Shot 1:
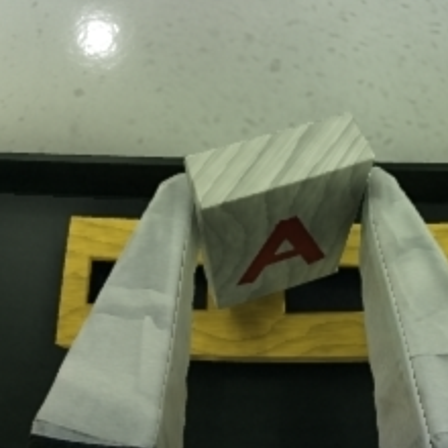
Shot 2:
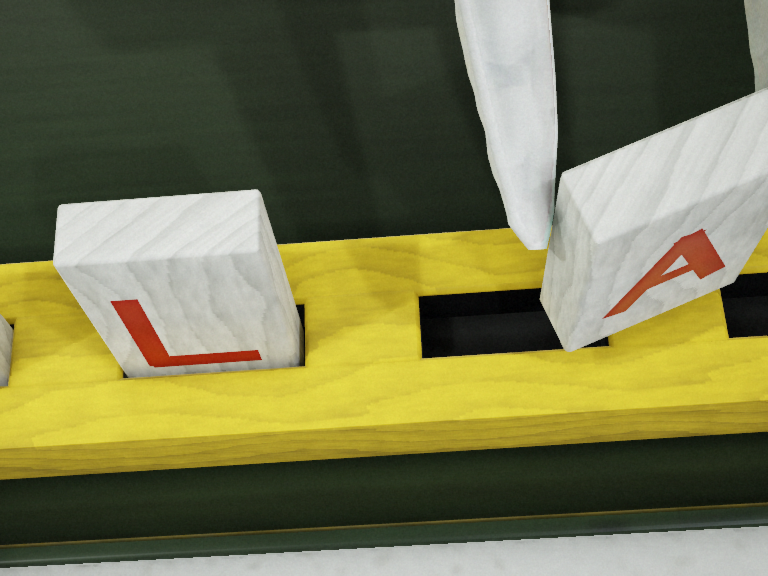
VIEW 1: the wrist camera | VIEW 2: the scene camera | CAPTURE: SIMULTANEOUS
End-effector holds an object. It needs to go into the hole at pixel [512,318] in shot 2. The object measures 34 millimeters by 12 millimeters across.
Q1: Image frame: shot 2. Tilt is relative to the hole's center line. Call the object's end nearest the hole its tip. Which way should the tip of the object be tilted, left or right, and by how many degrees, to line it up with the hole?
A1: Right, 2 degrees
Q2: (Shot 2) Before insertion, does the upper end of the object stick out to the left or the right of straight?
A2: right
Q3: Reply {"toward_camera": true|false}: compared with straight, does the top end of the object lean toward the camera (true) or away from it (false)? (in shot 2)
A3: {"toward_camera": true}
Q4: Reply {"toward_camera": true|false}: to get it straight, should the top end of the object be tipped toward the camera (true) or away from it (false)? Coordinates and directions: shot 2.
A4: {"toward_camera": false}
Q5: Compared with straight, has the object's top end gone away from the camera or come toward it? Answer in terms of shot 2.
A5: Toward
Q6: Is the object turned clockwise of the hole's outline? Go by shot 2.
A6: No.
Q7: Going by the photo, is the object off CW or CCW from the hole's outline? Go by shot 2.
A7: It's off 20° CCW.
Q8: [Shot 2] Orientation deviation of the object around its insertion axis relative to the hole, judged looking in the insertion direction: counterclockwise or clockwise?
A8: counterclockwise
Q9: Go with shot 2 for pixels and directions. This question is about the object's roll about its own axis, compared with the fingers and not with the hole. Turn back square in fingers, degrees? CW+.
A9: +20°
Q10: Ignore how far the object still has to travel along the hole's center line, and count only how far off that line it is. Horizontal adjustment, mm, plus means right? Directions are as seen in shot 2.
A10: -22.0 mm
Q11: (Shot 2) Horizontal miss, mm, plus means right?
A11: 22.0 mm
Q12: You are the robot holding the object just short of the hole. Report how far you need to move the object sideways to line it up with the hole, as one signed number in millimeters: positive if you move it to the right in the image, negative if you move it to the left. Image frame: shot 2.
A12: -22.0 mm
